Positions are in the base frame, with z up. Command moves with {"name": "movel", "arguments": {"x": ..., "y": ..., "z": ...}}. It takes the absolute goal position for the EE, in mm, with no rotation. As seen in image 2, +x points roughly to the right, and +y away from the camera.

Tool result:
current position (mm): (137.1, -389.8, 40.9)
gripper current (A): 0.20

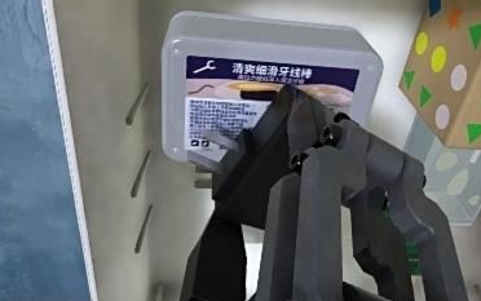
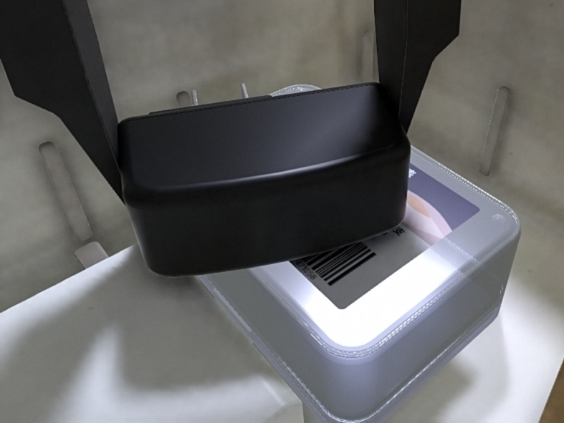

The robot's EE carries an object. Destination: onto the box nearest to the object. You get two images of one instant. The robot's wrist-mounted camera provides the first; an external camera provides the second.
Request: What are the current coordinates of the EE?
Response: (137.1, -389.8, 40.9)
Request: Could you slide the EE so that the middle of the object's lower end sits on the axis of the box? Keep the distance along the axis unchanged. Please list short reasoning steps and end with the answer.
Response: Now at (137.1, -389.8, 40.9)
Move by (10.5, 14.5, 0.0)
x: 137.1 + 10.5 = 147.6
y: -389.8 + 14.5 = -375.3
z: 40.9 + 0.0 = 40.9
Answer: {"name": "movel", "arguments": {"x": 147.6, "y": -375.3, "z": 40.9}}
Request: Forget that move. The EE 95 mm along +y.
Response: {"name": "movel", "arguments": {"x": 137.1, "y": -294.8, "z": 40.9}}
